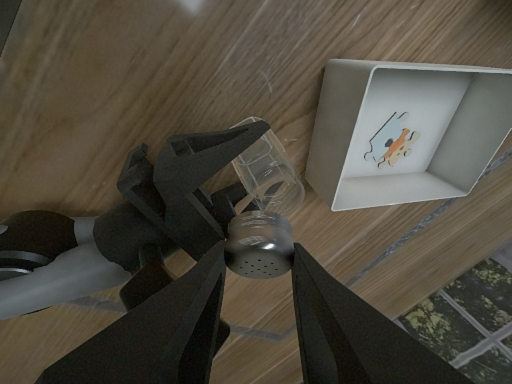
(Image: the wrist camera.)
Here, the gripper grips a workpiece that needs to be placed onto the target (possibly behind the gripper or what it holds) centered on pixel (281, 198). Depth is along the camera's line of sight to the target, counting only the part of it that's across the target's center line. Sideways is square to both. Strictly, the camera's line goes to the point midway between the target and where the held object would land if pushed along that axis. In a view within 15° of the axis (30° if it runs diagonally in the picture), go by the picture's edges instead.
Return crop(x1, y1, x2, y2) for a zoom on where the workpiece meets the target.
crop(130, 110, 340, 320)
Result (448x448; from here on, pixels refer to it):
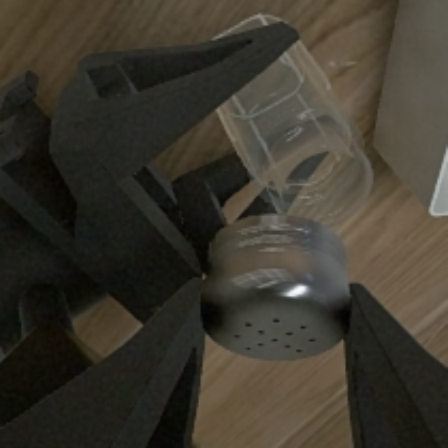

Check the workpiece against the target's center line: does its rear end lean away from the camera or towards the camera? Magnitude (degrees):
away, 7°

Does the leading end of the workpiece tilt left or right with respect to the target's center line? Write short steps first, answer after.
Leading end at [277, 256]
20 mm back along its center line: [275, 334]
If it were straight, that would be at [301, 320]
The difference has a component of 30.7 px left
At about 4.68 px/mm, that's 30.7 / 4.68 = 6.6 mm
Its rear end leans asin(6.6 / 20) = 19° that way, so its leading end points right
Final answer: right
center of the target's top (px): [323, 189]
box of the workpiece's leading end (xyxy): [208, 213, 346, 291]
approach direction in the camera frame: [-0.23, -0.54, 0.81]
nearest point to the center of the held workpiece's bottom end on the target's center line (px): [352, 238]
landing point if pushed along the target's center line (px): [257, 203]
